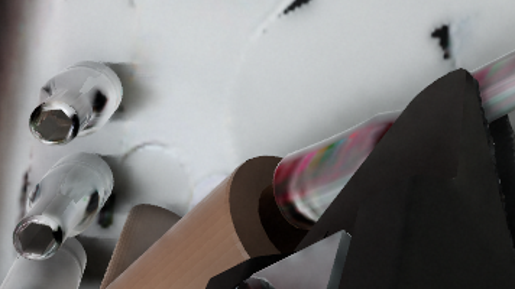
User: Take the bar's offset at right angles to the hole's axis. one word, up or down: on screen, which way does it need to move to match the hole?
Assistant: down
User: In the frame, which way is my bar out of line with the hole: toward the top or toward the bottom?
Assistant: top
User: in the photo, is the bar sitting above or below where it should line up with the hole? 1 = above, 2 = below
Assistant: 1
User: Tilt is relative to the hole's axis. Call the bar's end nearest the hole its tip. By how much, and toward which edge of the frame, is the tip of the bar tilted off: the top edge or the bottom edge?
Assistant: 12° toward the top edge
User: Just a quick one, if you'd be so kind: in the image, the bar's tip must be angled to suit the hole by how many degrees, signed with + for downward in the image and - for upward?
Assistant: +12°
